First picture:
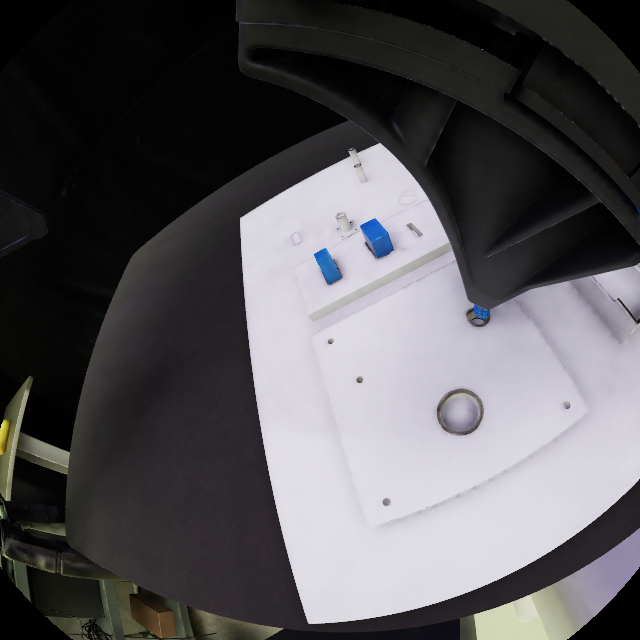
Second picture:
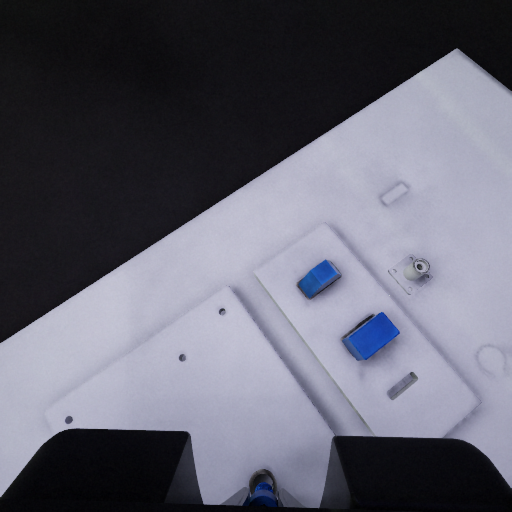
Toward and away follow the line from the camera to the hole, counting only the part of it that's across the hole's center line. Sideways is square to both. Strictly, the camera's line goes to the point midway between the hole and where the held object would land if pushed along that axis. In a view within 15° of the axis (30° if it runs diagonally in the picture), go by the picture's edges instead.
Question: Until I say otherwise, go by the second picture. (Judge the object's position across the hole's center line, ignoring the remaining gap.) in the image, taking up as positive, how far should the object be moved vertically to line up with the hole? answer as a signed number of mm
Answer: +2 mm
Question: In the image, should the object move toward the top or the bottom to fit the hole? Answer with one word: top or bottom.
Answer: top
